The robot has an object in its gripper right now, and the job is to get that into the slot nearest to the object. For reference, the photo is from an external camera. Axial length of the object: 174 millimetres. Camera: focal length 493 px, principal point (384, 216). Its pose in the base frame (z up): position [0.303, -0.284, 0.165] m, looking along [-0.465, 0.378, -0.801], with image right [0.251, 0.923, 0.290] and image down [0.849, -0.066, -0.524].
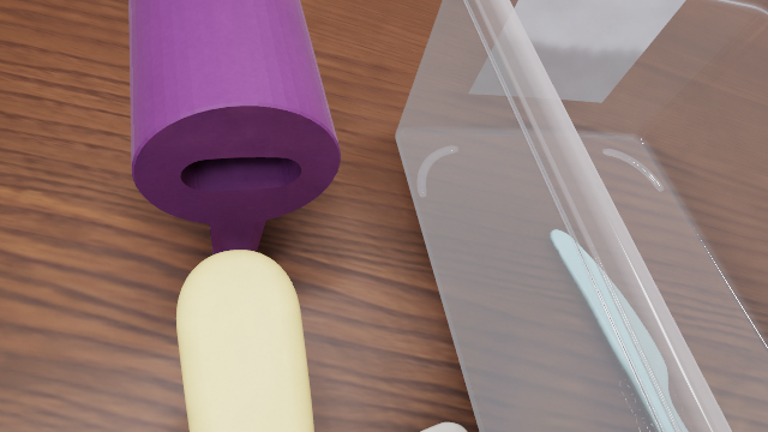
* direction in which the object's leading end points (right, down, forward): [-0.25, -0.86, 0.44]
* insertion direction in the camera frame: [-0.25, -0.85, 0.46]
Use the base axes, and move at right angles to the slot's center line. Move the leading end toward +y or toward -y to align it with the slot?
+y
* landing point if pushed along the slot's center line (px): (221, 166)
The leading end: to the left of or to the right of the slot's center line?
left
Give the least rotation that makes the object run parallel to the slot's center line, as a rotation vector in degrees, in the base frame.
[0, -1, 0]
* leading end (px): (232, 252)
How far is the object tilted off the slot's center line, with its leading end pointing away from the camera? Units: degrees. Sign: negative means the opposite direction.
-1
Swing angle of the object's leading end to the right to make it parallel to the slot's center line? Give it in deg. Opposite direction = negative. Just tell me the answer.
0
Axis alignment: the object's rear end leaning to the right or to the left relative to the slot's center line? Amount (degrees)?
0°
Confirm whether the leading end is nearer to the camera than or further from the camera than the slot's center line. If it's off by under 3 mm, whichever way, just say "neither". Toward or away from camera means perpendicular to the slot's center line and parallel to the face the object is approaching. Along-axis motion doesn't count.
nearer
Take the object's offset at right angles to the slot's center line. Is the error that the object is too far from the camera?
No
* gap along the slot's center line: 21.5 mm
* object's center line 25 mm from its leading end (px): (248, 377)
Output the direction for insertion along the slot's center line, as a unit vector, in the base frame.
[-1.00, 0.00, 0.00]
